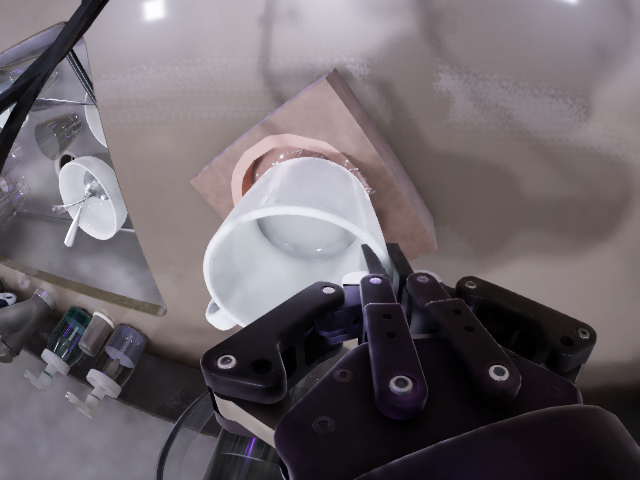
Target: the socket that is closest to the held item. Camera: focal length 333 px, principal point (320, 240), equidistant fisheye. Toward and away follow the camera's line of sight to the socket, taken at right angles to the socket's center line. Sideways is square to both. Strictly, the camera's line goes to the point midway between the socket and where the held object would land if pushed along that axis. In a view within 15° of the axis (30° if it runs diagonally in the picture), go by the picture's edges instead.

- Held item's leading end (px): (311, 208)
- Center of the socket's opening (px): (297, 203)
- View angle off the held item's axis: 33°
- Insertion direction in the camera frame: [0.18, -0.60, 0.78]
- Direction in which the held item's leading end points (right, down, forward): [0.07, -0.61, 0.79]
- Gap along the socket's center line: 13.8 mm
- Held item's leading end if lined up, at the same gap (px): (292, 214)
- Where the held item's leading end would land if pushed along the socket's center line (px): (315, 197)
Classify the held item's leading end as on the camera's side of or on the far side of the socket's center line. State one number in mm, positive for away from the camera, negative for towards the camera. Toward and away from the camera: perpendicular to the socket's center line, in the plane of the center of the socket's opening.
-9.6
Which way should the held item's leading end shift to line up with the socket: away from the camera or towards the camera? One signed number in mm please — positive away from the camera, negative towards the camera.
9.6
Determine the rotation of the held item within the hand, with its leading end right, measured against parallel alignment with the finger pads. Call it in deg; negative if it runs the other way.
5
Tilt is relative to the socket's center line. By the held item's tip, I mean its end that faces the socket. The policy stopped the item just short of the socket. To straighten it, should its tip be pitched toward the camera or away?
Its tip should be pitched toward the camera.
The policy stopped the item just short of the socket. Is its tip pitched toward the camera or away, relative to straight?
Its tip is pitched away from the camera.
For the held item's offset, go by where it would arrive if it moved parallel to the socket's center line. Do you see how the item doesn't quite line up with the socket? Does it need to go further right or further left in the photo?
It needs to go further left.
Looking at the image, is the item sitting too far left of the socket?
No
